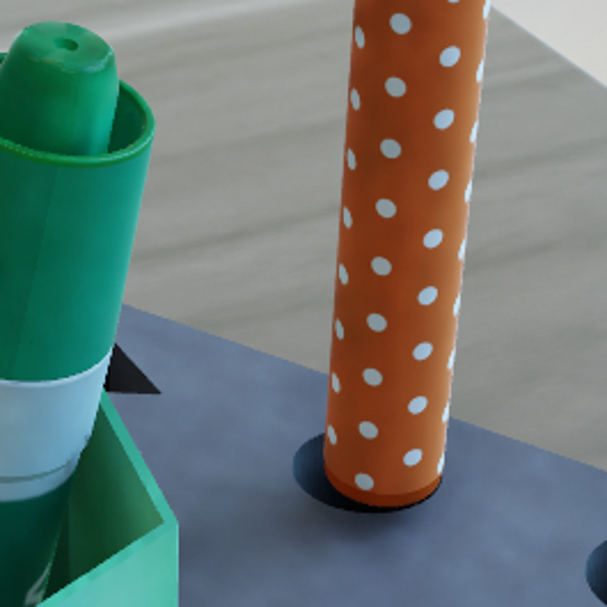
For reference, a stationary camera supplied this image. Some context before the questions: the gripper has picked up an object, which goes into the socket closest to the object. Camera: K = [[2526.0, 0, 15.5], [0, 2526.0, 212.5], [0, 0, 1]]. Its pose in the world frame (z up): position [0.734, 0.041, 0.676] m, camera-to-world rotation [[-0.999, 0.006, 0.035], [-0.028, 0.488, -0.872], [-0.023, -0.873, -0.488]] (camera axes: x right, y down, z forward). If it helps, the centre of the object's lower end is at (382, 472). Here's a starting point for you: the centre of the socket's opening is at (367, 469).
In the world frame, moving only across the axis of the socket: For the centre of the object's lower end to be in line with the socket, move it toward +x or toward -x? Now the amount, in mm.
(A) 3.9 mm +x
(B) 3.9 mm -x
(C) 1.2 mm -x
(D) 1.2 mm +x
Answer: D
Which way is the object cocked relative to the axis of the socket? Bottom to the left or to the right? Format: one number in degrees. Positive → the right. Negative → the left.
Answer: -1
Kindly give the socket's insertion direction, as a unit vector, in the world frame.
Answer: [0.00, 0.00, -1.00]
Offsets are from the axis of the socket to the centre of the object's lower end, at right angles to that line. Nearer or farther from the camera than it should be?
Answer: nearer
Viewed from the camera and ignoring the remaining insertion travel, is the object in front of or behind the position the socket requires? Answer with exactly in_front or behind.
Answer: in_front
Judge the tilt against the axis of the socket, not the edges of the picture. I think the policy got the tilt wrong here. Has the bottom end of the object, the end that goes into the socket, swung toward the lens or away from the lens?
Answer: away
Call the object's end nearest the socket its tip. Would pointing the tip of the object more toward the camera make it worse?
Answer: No
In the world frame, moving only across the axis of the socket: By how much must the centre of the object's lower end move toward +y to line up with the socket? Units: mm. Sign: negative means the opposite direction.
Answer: -5.3
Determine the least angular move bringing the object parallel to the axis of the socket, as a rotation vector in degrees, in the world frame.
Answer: [4, 1, 0]
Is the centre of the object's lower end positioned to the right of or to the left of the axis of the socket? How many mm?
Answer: Right, 1.8 mm
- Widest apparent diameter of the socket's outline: 151 px
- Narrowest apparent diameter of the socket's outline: 86 px
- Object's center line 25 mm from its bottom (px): (396, 301)
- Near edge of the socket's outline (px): (364, 513)
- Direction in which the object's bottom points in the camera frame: [0.01, 0.84, 0.54]
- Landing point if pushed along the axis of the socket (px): (381, 494)
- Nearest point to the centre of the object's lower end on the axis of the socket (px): (368, 447)
